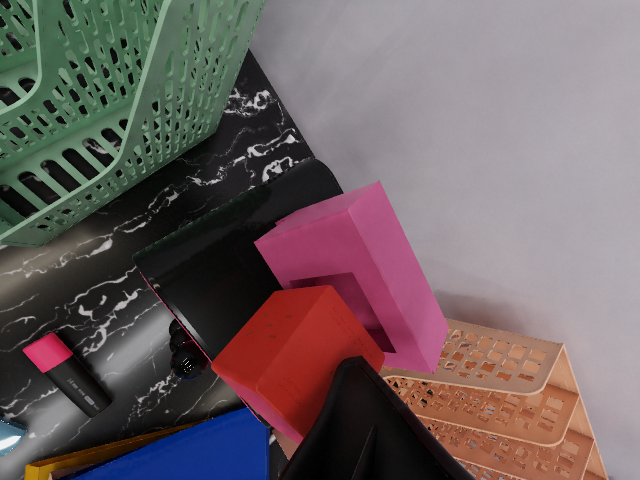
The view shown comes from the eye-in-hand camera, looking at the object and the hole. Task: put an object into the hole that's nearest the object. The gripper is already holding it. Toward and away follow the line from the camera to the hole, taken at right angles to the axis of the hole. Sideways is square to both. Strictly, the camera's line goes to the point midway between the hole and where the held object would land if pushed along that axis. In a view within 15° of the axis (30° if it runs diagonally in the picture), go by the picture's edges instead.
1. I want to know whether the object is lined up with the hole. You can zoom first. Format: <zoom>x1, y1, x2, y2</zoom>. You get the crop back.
<zoom>210, 210, 440, 440</zoom>
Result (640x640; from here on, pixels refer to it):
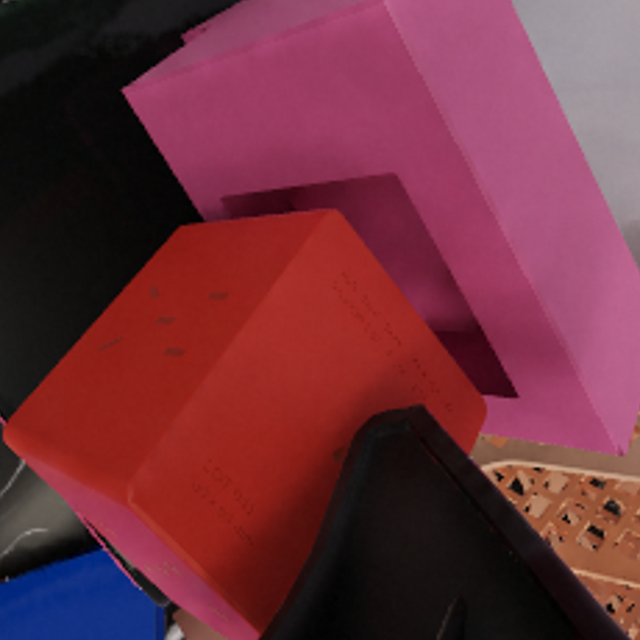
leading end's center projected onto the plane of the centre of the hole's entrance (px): (345, 280)
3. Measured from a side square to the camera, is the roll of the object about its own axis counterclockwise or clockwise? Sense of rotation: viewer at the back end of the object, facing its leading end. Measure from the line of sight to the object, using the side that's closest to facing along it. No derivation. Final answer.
clockwise
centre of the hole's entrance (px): (358, 290)
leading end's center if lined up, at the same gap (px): (339, 316)
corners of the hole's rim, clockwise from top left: (218, 197), (396, 172), (521, 399), (331, 376)
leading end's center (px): (326, 305)
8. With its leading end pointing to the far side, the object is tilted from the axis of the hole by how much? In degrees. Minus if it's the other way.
-7
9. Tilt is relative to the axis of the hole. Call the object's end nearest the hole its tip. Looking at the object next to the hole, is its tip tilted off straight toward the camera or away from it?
Its tip is tilted off toward the camera.
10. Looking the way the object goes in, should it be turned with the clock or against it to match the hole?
With it
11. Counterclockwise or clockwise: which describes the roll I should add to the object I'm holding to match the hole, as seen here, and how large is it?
Clockwise, 3°.
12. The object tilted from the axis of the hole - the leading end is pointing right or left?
left
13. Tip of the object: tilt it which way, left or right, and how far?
3° to the right
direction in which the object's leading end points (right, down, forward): [0.53, -0.60, 0.60]
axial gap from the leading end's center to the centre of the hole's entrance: 8.7 mm
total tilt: 7°
